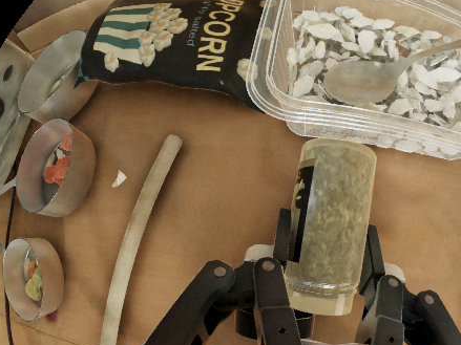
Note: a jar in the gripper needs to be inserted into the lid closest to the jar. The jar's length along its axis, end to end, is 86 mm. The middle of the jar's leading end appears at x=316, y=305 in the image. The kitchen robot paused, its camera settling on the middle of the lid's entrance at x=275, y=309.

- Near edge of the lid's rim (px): x=271, y=317
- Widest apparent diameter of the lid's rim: 76 px
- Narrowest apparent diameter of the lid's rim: 14 px
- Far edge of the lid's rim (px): x=278, y=303
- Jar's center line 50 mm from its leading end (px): x=330, y=213
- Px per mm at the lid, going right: 1.8
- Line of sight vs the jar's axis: 77 degrees
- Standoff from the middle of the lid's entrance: 5.9 mm
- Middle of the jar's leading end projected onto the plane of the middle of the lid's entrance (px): x=315, y=315
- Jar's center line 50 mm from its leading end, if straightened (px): x=327, y=214
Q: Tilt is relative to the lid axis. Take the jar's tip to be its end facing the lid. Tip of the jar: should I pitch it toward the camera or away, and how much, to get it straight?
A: Toward, 4°
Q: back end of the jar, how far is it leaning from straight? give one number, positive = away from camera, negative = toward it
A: -4°
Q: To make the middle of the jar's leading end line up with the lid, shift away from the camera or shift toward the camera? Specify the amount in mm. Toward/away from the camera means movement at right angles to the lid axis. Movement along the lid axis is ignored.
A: Can't tell exactly from this view: somewhere between 5.0 mm toward and 7.0 mm away. I'd look again from closer, or from another side.
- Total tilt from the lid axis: 5 degrees
